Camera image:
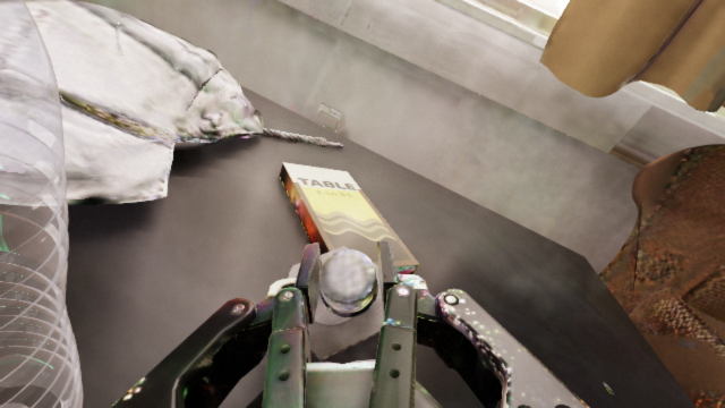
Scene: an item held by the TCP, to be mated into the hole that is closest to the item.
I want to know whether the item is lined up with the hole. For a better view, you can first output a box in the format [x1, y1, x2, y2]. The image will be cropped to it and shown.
[290, 258, 440, 408]
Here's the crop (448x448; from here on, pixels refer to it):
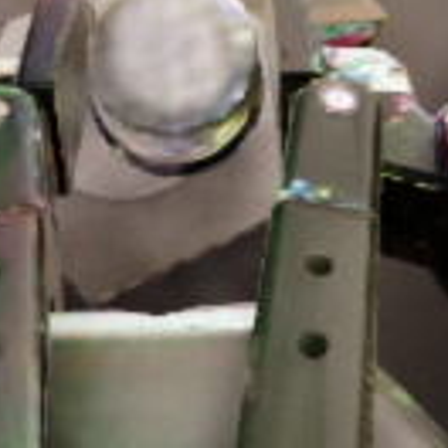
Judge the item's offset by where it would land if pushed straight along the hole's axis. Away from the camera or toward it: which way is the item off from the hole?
toward
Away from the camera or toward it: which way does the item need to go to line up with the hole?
away
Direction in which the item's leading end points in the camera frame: [0.03, 0.61, 0.79]
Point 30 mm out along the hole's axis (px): [107, 21]
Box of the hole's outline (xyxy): [40, 31, 220, 198]
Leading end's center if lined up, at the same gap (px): [124, 85]
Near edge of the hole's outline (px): [149, 195]
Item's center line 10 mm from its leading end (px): [173, 67]
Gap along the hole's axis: 9 mm
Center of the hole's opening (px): [131, 109]
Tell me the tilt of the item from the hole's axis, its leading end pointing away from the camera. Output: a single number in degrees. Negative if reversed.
8
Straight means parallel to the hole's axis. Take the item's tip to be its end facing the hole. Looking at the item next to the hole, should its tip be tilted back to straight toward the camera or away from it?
Its tip should be tilted back toward the camera.
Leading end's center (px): [177, 89]
